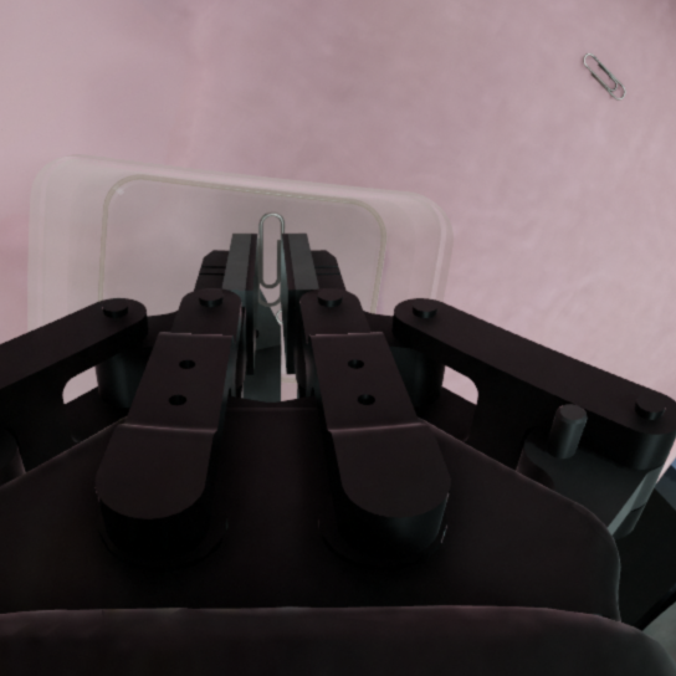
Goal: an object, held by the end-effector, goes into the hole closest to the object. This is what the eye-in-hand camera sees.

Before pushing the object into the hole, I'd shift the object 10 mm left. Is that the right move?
Not yet. Tilt the object's rear end 7 deg farther from the camera, pivoting on its leading end. Roll it 8 deg clockwise, as seen from its rear end. Then make that move, and slide it straight in.

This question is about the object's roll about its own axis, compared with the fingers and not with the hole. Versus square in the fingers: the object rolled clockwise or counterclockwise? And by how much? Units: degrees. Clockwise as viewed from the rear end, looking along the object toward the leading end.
Counterclockwise, 7 deg

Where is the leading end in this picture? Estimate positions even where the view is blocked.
(269, 306)

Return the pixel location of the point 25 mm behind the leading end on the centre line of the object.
(270, 224)

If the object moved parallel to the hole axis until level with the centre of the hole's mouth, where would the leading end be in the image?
(269, 333)

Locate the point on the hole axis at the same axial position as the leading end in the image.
(234, 306)

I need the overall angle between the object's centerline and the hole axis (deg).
7 deg

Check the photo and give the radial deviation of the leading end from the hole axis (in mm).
10 mm
